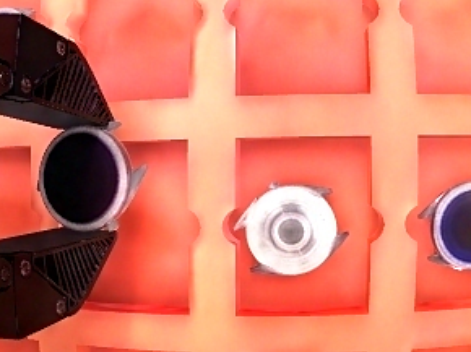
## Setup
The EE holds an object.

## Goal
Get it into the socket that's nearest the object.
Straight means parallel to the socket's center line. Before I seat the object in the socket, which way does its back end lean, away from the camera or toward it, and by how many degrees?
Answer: Away from the camera, by 4.2 degrees.

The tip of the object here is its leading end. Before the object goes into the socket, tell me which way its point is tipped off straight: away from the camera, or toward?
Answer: Toward

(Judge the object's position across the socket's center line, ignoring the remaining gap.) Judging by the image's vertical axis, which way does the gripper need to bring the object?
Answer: Down

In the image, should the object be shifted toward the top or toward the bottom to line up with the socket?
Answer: Toward the bottom
